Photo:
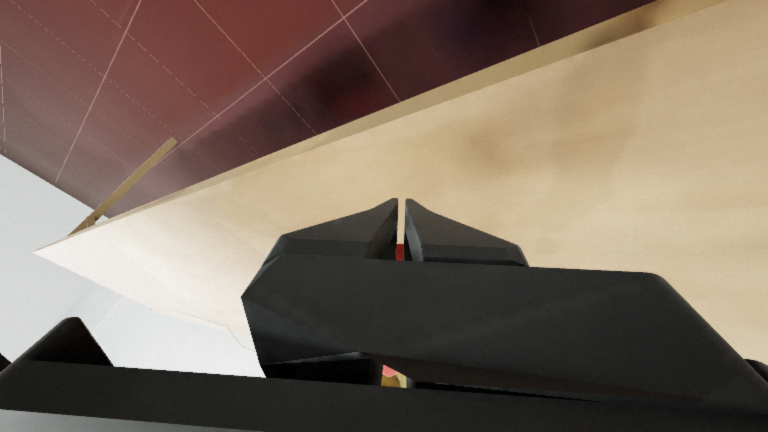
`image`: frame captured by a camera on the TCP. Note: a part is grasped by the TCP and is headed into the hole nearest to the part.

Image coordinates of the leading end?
[389, 367]
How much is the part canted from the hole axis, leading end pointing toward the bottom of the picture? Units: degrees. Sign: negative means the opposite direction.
17
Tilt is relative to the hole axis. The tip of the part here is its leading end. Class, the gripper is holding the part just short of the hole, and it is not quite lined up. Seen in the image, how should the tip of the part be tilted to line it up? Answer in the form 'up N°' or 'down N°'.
up 17°
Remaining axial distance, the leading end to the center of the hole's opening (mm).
Can't tell exactly from nearly end-on: about 15 to 41 mm. A side view would settle it.
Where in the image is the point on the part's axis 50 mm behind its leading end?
[394, 321]
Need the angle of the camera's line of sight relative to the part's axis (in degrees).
26°
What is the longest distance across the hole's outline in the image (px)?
26 px
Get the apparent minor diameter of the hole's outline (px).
23 px
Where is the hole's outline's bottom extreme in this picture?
[390, 396]
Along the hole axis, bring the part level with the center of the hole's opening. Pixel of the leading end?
[387, 374]
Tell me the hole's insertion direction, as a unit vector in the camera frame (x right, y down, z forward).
[-0.02, 0.56, 0.83]
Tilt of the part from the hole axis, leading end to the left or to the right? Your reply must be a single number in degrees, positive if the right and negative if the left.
-1
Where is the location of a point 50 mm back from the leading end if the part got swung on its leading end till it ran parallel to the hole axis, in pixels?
[392, 350]
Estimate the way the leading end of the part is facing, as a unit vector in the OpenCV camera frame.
[-0.04, 0.78, 0.62]
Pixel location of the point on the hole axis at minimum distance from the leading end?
[391, 377]
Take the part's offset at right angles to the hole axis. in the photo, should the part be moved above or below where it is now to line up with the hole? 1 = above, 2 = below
2
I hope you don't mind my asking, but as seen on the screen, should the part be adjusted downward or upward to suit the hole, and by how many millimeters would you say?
Downward, 5 mm
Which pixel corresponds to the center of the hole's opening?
[390, 383]
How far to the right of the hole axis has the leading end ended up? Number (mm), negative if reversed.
-2
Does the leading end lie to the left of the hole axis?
yes
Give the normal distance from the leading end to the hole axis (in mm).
5 mm
